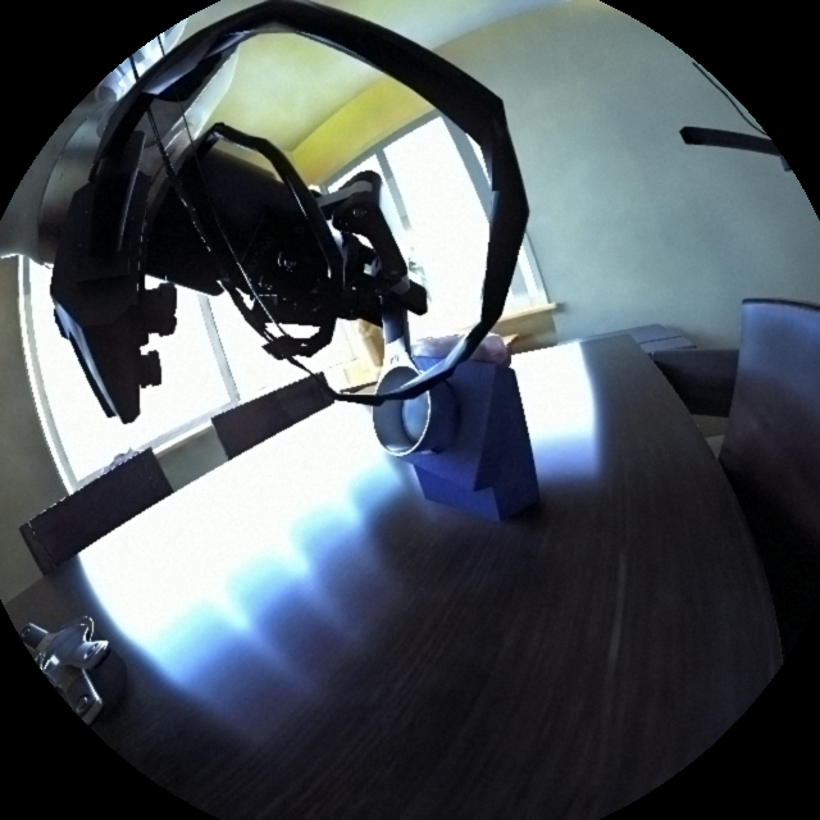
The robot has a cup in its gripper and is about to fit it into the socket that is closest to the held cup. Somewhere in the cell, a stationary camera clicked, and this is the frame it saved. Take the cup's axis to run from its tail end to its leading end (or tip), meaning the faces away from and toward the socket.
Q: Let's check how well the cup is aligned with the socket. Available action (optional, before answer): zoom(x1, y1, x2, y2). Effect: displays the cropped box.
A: zoom(350, 340, 500, 490)
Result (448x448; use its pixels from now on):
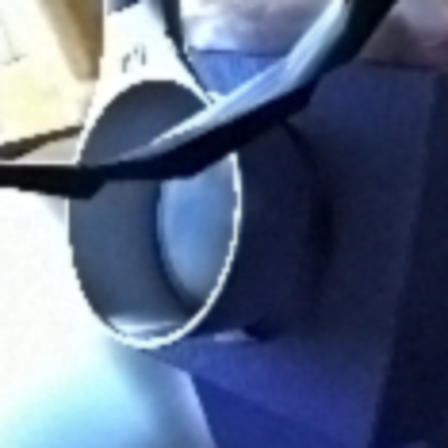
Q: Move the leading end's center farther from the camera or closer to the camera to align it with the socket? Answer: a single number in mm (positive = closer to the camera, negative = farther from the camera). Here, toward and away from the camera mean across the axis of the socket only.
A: 2.1
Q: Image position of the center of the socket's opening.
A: (238, 226)
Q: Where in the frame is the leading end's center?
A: (225, 216)
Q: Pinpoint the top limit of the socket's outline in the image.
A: (241, 106)
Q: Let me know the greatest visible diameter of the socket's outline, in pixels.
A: 240 px
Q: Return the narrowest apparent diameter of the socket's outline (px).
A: 173 px
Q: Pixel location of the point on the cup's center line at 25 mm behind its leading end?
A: (141, 209)
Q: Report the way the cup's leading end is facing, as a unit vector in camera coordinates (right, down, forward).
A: [0.75, 0.06, 0.66]
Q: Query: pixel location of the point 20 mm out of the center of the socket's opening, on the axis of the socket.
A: (174, 225)
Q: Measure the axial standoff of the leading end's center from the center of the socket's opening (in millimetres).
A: 2.2 mm
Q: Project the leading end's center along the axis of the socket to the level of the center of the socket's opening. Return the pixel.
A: (232, 216)
